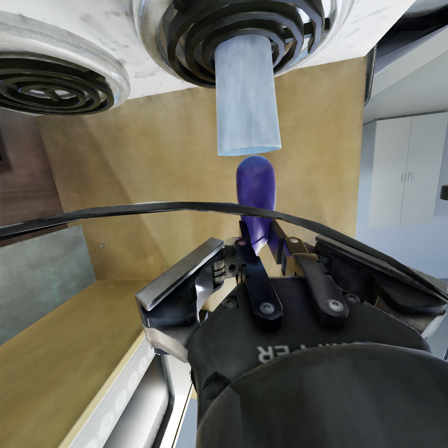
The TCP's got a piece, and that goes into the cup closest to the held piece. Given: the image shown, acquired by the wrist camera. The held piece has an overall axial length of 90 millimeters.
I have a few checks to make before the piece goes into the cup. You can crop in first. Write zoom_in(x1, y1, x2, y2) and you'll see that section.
zoom_in(170, 100, 330, 260)
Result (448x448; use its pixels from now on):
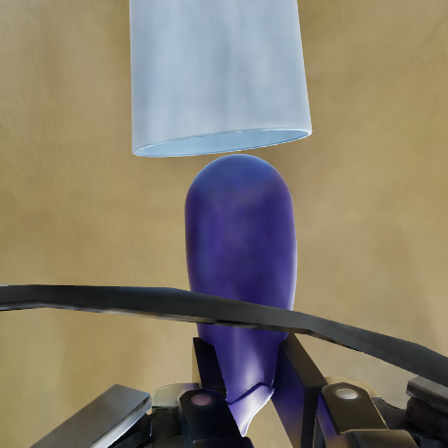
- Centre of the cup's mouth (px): (220, 144)
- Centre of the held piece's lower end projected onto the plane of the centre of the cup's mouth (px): (233, 143)
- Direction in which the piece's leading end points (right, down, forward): [-0.10, -0.95, -0.31]
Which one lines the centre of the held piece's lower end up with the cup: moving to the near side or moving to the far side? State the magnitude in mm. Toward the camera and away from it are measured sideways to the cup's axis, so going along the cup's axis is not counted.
Can't tell exactly from this view: probably between 9.0 mm to the near side and 3.0 mm to the far side. I'd look again from closer, or from another side.
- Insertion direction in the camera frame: [-0.09, -0.97, -0.23]
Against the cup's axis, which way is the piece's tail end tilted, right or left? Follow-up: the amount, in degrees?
0 deg
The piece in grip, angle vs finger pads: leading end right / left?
Left
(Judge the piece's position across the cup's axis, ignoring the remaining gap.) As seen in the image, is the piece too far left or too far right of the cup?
Too far right
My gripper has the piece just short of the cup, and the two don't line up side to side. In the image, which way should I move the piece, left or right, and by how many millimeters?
Left, 3.5 mm
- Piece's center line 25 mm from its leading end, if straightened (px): (239, 246)
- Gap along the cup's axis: 2.9 mm
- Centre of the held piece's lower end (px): (233, 154)
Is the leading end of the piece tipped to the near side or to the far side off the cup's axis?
Near side
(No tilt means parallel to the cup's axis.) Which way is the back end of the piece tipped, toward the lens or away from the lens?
Away from the lens
